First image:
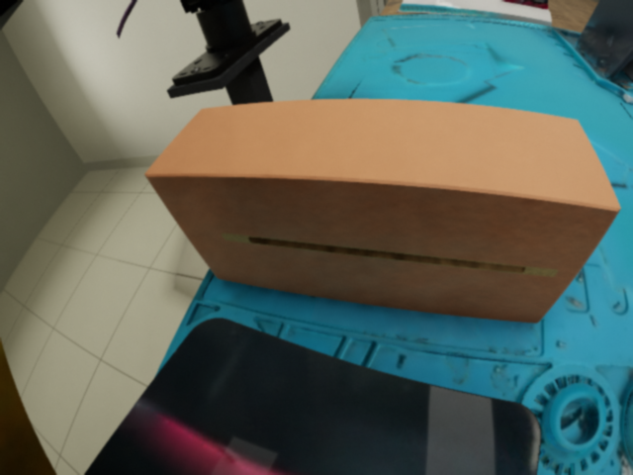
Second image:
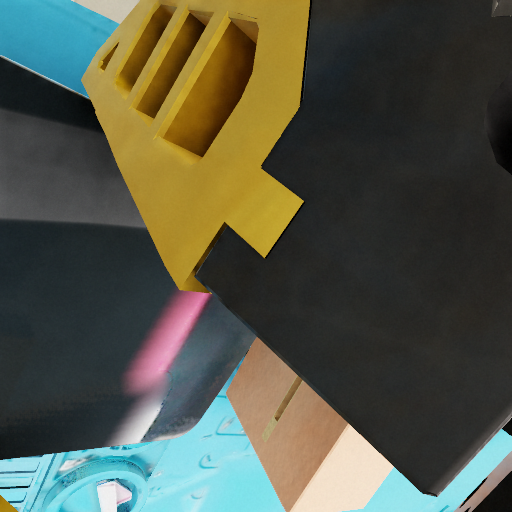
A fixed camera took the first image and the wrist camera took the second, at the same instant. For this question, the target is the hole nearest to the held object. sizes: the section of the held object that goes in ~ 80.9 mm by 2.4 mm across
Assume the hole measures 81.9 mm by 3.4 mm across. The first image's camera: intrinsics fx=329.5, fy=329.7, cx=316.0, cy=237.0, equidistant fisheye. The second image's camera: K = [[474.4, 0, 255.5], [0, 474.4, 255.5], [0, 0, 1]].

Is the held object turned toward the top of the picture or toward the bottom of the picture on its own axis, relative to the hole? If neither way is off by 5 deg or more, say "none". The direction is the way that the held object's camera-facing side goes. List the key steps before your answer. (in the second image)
Across its leading end, its midline runs from (193, 427) to (327, 229)
Matched to the hole, that would run from (194, 429) to (326, 228)
So it's rolled about 1° toward the bottom of the picture
=> none
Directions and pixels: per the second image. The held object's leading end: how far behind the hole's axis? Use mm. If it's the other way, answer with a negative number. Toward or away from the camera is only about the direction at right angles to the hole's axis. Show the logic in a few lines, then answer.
The second image: leading end at (256, 334), hole at (329, 329)
The first image: leading end at (360, 365), hole at (380, 254)
Let g be the gap along the axis, d the offset away from the second image's camera, and s the offset downward in the second image
s ≈ 5.1 mm
In the second image it looks 20.4 mm out along the axis: 0.72 g + 0.7 d - 0.02 s = 20.4
In the first image it looks 0.9 mm across the axis (right is positive): 0.63 d + 0.77 s = 0.9
Solving: g = 33.1 mm, d = -4.8 mm
=> -4.8
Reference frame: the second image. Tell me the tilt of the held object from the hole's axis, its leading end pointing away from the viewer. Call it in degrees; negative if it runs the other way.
14
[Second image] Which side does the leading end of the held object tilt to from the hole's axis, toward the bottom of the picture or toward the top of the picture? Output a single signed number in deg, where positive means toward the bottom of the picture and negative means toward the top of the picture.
-1
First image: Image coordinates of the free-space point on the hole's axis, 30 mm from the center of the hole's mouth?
(357, 358)
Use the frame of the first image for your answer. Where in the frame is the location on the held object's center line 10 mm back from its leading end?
(343, 406)
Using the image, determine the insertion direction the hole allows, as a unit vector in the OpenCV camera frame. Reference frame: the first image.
[0.27, -0.77, 0.57]
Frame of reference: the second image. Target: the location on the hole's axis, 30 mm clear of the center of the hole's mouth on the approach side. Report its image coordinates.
(258, 317)
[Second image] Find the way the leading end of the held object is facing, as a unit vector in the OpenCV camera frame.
[0.64, 0.19, 0.74]
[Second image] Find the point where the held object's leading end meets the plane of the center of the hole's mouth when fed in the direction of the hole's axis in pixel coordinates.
(337, 346)
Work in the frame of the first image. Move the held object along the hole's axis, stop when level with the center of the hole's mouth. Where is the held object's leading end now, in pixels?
(386, 240)
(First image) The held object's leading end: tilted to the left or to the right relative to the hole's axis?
right
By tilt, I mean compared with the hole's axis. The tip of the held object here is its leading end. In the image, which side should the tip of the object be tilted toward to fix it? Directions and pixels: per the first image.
Left
